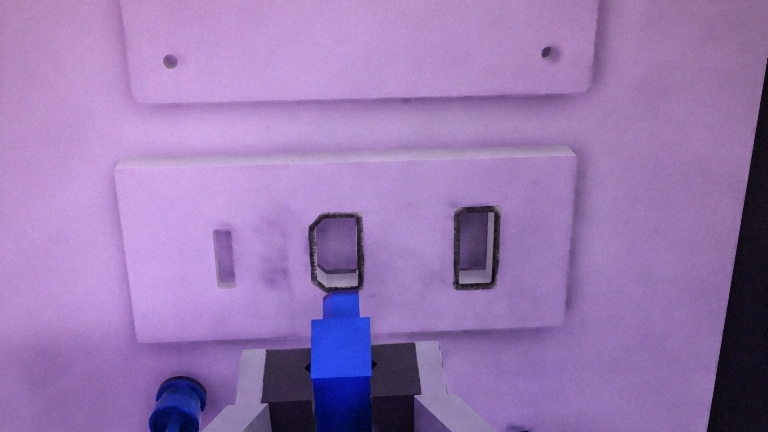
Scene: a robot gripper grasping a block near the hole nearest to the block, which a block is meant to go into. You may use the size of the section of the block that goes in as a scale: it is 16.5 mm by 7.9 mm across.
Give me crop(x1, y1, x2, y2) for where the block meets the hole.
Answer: crop(180, 92, 520, 432)
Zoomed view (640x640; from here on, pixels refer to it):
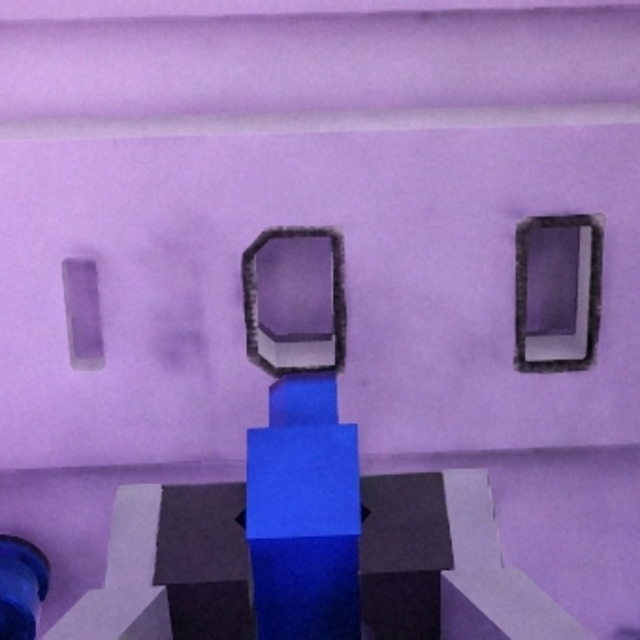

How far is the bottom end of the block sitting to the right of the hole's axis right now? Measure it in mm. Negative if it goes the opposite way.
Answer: 0.7

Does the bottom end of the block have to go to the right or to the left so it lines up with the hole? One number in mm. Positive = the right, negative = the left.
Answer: -0.7

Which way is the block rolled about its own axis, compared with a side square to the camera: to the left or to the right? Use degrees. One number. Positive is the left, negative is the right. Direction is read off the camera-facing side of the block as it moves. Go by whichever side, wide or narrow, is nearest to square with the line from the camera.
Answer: 1

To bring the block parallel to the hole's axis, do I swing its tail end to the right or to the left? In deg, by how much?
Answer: right, 1°

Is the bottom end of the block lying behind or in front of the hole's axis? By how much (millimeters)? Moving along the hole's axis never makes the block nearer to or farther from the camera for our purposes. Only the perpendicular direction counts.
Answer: behind, 0.2 mm

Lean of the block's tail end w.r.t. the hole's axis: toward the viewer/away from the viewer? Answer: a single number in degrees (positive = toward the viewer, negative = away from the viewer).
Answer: -18

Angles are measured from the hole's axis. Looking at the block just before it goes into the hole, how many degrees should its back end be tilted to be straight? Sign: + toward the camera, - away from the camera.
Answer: +18°
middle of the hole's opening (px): (294, 304)
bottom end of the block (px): (304, 420)
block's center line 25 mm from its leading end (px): (308, 592)
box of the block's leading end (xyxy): [269, 370, 337, 466]
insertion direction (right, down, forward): [-0.07, -0.37, 0.93]
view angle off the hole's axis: 24°
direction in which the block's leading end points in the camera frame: [-0.05, -0.65, 0.76]
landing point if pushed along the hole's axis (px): (299, 305)
